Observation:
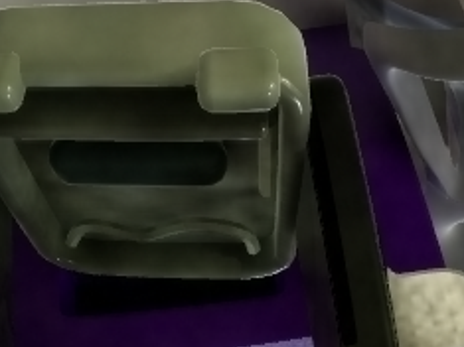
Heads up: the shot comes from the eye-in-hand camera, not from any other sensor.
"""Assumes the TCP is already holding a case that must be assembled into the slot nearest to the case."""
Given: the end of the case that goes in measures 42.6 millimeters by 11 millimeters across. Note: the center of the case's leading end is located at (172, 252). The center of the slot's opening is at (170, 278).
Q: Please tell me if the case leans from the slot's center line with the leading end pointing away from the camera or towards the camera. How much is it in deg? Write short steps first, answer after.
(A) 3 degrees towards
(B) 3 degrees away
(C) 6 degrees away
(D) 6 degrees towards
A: Leading end at (172, 252)
50 mm back along its center line: (126, 69)
If it were straight, that would be at (136, 84)
The difference has a component of 17.5 px away from the camera
At about 6.96 px/mm, that's 17.5 / 6.96 = 2.5 mm
Its back end leans asin(2.5 / 50) = 3° that way, so its leading end points towards the camera
Answer: A

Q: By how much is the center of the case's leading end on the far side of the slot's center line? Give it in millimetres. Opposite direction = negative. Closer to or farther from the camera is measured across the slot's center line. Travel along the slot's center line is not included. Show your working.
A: Leading end at (172, 252), slot at (170, 278)
Gap along the axis ≈ 14.3 mm
Pushed straight in, it lands at (178, 278)
Its miss has a component of 1.8 px towards the camera
Scale that way ≈ 4.69 px/mm
Offset = 1.8 / 4.69 = 0.4 mm
Answer: -0.4

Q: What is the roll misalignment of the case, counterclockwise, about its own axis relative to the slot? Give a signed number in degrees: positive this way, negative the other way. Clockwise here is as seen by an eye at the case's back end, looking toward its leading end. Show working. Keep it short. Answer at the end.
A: Across its leading end, its midline runs from (79, 249) to (269, 252)
Matched to the slot, that would run from (78, 262) to (267, 239)
So it's rolled about 9° clockwise
Answer: -9

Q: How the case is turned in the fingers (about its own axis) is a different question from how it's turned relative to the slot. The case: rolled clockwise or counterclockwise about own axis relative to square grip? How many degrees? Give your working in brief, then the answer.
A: Across its leading end, its midline runs from (79, 249) to (269, 252)
Square in the fingers, that would run from (78, 262) to (267, 238)
So it's rolled about 9° clockwise
Answer: 9 degrees clockwise

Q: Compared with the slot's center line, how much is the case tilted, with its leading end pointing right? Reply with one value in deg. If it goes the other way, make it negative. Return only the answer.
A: 1

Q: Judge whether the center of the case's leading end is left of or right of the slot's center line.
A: right

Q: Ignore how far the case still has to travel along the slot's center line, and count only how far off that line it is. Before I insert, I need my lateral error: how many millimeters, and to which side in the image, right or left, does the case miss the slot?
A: 1.6 mm, right
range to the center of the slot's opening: 12.9 cm
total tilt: 3 degrees
